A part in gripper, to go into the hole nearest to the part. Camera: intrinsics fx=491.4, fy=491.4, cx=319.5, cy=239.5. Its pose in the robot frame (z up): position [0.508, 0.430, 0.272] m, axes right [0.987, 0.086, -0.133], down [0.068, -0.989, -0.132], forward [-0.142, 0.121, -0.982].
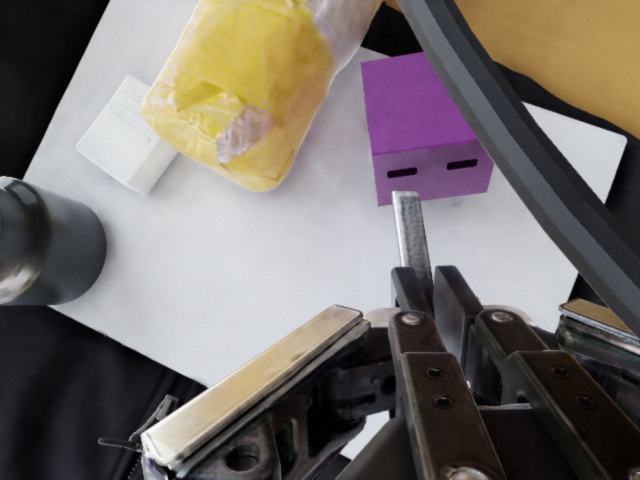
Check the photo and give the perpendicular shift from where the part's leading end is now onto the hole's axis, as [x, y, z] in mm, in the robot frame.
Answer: [0.5, -0.6, -2.0]
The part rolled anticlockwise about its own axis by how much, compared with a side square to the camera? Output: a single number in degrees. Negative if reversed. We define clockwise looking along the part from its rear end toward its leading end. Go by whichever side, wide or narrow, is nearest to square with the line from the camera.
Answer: -16
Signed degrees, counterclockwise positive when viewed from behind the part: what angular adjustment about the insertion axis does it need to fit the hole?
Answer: +13
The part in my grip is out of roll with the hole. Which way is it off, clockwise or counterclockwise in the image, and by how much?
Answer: Clockwise, by 13°.
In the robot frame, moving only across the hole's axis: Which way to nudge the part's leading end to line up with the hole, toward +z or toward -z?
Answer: -z
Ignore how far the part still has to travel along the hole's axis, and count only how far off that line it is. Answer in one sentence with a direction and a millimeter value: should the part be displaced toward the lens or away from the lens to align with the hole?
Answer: It should be displaced 2.1 mm away from the lens.
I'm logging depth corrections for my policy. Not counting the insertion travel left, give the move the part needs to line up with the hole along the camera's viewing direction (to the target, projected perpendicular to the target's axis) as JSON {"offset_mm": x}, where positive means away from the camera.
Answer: {"offset_mm": 2.1}
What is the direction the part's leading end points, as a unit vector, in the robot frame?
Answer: [-0.17, 0.93, -0.32]
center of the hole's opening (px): (402, 172)
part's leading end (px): (404, 192)
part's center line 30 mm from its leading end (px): (414, 261)
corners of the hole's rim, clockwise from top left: (386, 171), (417, 167), (417, 174), (387, 178)
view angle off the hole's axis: 56 deg
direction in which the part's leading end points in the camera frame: [-0.04, -0.89, 0.45]
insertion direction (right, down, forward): [-0.05, -0.89, 0.46]
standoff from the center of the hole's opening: 10.7 mm
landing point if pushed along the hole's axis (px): (401, 170)
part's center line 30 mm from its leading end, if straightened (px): (415, 261)
